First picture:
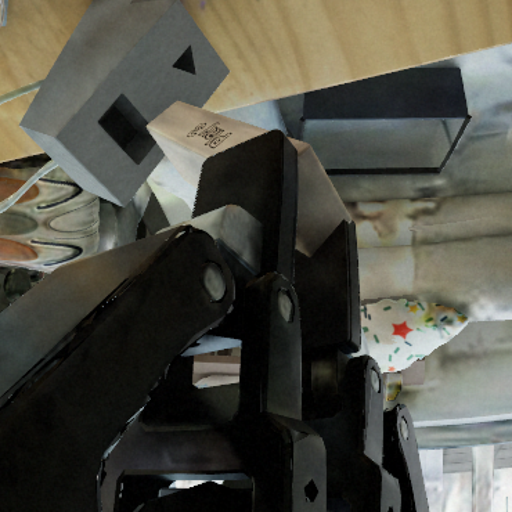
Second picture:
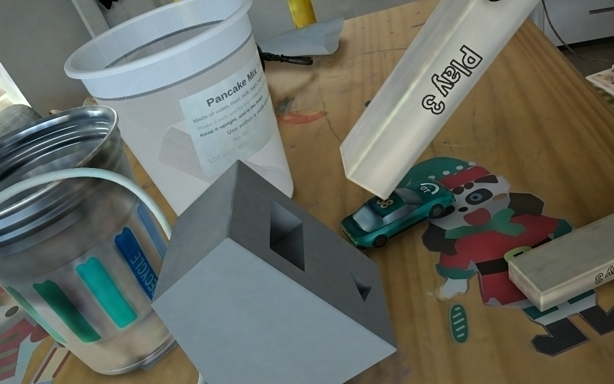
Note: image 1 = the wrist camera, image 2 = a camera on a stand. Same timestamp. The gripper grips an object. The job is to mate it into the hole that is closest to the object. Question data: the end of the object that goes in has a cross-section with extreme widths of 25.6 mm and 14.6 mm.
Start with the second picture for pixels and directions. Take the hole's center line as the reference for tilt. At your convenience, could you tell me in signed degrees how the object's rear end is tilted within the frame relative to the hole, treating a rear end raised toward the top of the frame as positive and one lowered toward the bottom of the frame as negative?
+14°
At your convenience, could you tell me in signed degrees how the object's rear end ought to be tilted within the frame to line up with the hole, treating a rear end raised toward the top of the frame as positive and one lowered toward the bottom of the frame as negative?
-14°
